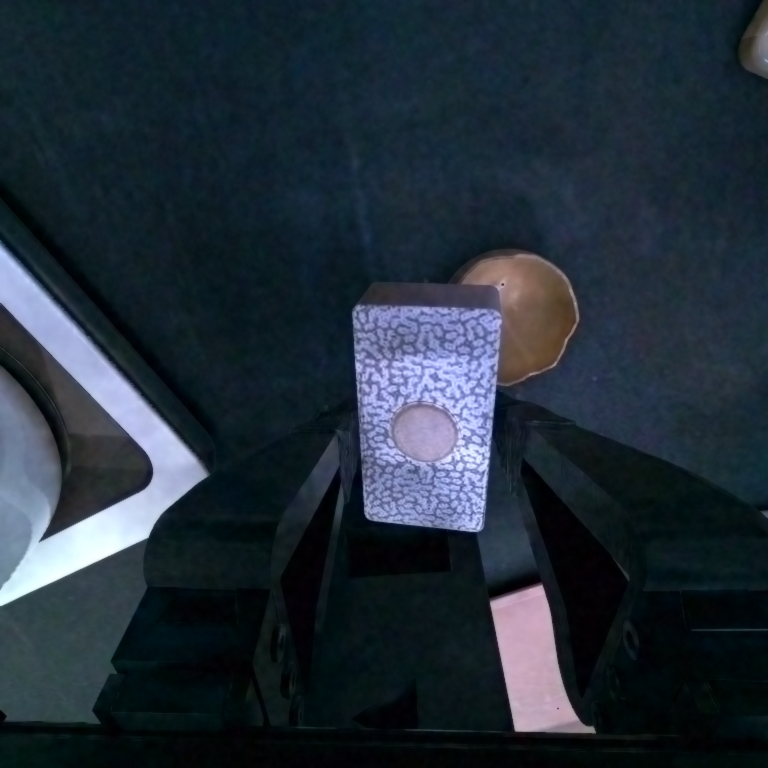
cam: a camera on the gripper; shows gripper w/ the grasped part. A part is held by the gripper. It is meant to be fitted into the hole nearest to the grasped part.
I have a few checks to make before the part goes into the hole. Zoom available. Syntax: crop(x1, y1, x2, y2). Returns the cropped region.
crop(240, 150, 710, 620)
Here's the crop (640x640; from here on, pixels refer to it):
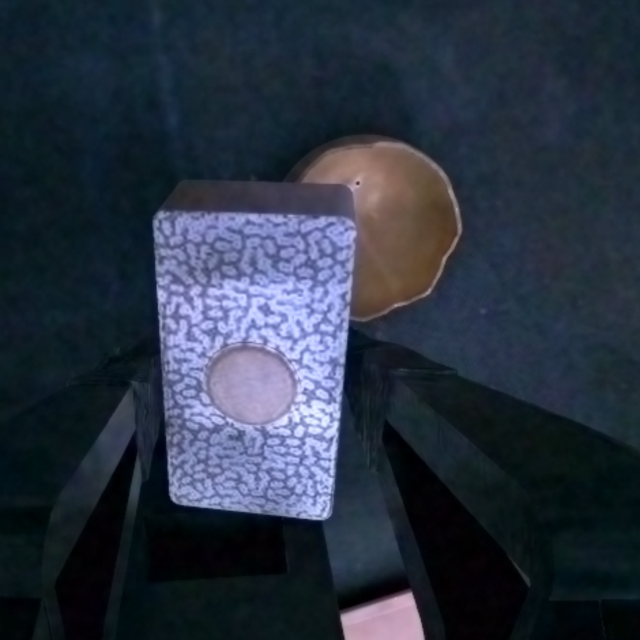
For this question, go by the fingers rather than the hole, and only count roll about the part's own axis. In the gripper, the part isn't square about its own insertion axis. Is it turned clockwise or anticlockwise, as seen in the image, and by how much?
clockwise, 8°
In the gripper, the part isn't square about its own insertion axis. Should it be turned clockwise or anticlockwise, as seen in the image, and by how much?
anticlockwise, 8°
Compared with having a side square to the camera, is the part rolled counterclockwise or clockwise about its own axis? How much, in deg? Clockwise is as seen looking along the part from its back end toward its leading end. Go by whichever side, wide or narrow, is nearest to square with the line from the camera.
Clockwise, 5 deg
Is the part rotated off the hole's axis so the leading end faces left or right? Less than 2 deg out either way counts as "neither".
Left
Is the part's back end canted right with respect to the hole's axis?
Yes
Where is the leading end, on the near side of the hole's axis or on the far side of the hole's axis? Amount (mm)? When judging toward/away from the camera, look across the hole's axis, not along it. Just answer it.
Near side, 2 mm
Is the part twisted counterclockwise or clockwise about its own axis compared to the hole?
Clockwise
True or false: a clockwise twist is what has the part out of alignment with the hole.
True
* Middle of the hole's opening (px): (211, 542)
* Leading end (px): (253, 482)
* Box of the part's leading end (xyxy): [170, 447, 329, 523]
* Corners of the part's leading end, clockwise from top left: (187, 447), (329, 461), (329, 523), (170, 505)
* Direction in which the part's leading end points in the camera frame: [0.02, 0.88, 0.47]
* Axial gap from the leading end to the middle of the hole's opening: 20 mm
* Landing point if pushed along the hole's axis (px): (259, 542)
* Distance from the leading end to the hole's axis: 12 mm
